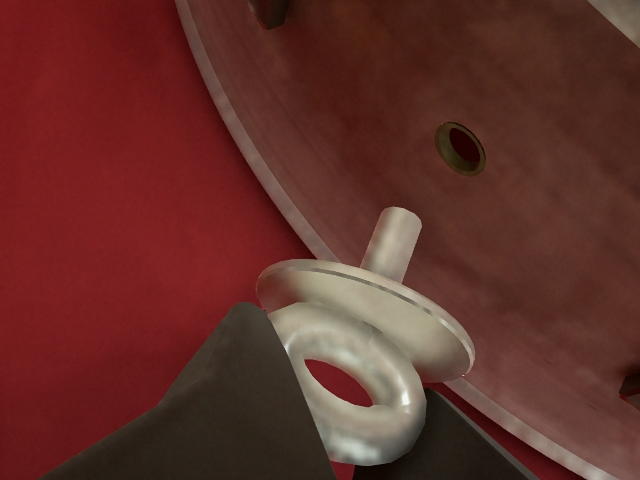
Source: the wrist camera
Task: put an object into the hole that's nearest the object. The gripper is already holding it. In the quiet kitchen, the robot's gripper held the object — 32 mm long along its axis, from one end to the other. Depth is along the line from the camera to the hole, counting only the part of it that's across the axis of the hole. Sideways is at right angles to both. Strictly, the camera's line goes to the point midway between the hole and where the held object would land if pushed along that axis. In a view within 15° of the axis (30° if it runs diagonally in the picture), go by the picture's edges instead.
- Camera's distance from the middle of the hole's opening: 8.4 cm
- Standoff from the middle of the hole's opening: 9.2 mm
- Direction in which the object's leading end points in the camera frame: [0.36, -0.81, 0.45]
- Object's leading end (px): [401, 219]
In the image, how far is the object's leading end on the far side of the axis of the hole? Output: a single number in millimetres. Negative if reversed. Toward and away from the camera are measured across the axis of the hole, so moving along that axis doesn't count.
6.4
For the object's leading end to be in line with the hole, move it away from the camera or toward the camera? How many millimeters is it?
Toward, 6.4 mm
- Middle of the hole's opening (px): [458, 150]
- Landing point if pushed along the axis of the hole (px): [446, 181]
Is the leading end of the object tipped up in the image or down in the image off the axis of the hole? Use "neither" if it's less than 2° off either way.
Up
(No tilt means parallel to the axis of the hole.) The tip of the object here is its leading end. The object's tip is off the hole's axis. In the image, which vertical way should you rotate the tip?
Down
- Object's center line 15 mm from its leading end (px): [363, 319]
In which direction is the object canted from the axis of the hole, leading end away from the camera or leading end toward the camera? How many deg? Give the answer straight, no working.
Away, 6°
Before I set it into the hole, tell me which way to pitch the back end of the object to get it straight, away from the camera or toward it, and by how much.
Away from the camera by 6°
